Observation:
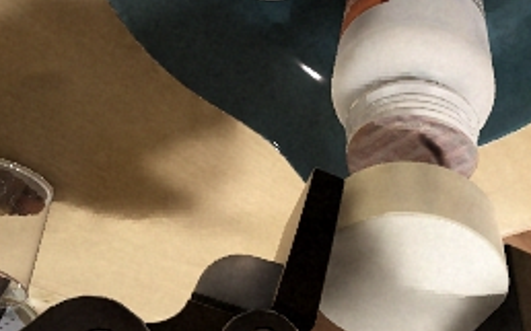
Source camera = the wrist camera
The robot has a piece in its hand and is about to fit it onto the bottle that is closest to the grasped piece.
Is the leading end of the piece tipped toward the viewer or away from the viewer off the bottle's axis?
away
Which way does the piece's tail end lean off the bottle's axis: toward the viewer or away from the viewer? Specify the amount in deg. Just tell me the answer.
toward, 15°
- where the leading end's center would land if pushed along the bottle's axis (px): (409, 162)
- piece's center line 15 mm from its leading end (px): (406, 282)
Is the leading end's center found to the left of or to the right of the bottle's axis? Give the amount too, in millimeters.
left, 0.1 mm
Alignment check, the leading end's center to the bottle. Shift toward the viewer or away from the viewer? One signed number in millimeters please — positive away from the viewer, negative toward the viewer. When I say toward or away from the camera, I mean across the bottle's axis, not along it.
0.4
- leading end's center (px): (407, 232)
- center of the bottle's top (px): (409, 163)
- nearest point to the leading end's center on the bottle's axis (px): (408, 233)
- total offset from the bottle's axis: 0.4 mm
